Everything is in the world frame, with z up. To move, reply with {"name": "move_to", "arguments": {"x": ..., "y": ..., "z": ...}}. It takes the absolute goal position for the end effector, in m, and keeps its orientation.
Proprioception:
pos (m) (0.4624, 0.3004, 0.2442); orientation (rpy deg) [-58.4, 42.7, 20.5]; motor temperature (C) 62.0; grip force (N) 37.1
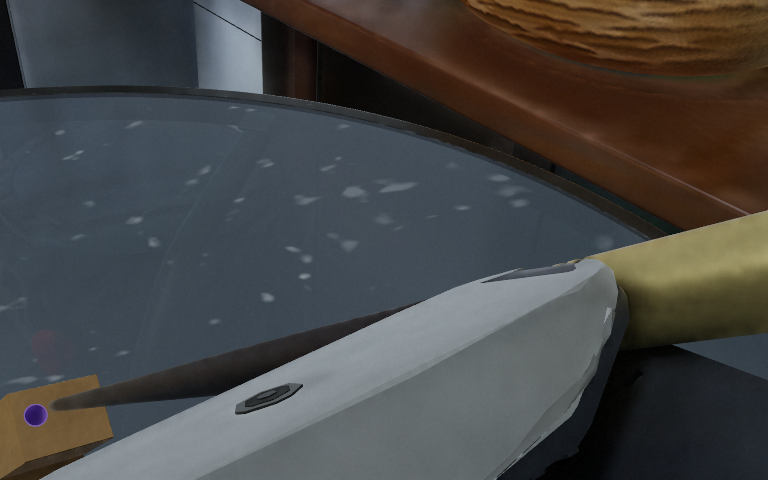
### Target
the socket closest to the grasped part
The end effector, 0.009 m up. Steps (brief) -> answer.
Now at (0.4624, 0.3004, 0.2442)
Move by (0.0000, 0.0000, 0.0090)
x: 0.4624 + 0.0000 = 0.4624
y: 0.3004 + 0.0000 = 0.3004
z: 0.2442 + 0.0090 = 0.2532
Answer: {"name": "move_to", "arguments": {"x": 0.4624, "y": 0.3004, "z": 0.2532}}
